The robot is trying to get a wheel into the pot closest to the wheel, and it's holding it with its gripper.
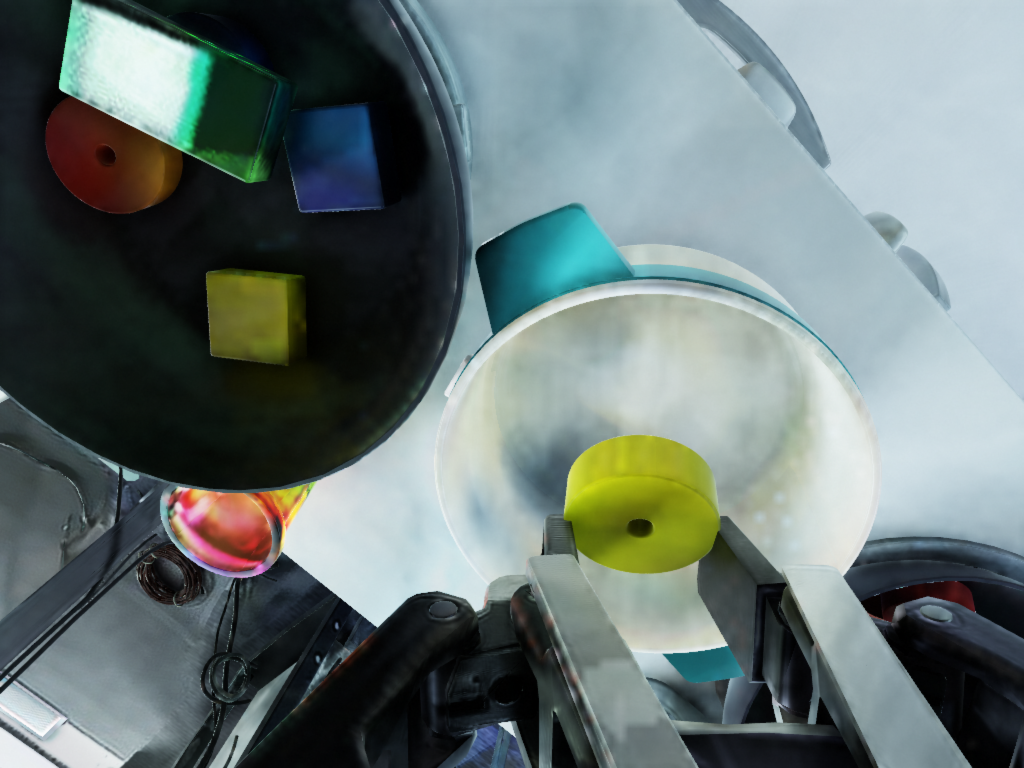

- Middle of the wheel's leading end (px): (640, 486)
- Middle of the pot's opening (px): (643, 494)
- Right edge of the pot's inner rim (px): (871, 500)
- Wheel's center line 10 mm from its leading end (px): (640, 517)
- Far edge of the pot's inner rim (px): (645, 648)
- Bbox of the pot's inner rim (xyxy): [441, 295, 872, 649]
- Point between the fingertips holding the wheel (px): (632, 542)
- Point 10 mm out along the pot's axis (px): (644, 516)
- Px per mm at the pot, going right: 3.6
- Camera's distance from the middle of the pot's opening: 19.0 cm
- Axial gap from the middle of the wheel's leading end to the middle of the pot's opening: 15.5 mm
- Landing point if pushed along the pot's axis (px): (639, 454)
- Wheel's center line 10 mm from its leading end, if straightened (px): (640, 510)

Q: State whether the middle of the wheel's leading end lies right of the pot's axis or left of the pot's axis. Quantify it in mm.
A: Left, 1.0 mm

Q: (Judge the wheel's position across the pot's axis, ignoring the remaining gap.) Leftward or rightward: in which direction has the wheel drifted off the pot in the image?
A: Leftward

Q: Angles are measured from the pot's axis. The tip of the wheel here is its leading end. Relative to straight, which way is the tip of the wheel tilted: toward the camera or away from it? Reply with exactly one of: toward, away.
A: toward

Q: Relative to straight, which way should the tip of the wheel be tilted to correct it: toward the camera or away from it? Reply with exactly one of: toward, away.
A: away

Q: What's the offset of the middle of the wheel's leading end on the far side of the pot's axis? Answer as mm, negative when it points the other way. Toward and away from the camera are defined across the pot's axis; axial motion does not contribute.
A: -13.2

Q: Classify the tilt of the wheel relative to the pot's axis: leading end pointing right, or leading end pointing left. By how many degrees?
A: 0°
